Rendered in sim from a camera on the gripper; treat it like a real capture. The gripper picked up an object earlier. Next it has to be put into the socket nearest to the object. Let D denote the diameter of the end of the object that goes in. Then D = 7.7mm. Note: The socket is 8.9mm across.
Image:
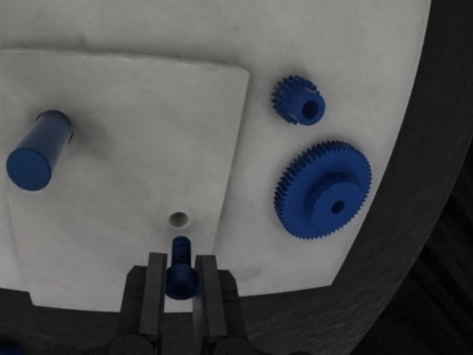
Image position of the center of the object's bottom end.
[181, 242]
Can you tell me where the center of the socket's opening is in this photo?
[178, 220]
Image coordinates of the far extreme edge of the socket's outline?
[180, 227]
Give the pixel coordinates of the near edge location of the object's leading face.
[180, 235]
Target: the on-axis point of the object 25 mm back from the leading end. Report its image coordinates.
[180, 287]
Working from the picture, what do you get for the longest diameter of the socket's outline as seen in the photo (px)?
19 px
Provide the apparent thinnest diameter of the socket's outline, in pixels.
15 px
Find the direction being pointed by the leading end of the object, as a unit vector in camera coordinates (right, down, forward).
[-0.01, -0.41, 0.91]
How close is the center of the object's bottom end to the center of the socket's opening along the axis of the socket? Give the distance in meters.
0.0218 m
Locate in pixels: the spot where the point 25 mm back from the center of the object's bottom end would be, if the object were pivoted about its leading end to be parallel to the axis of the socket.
[190, 287]
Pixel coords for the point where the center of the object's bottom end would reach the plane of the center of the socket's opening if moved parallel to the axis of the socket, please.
[175, 212]
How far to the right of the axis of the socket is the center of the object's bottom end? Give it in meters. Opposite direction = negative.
-0.0007
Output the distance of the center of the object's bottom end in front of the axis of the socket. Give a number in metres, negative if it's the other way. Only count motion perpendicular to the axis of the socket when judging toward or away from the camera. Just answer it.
0.0050
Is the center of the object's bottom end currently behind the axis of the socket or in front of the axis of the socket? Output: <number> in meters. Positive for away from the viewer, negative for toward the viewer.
-0.0050
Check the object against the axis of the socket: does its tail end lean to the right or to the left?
Left
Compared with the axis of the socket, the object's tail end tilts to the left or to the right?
Left
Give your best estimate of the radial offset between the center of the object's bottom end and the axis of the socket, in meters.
0.0051 m
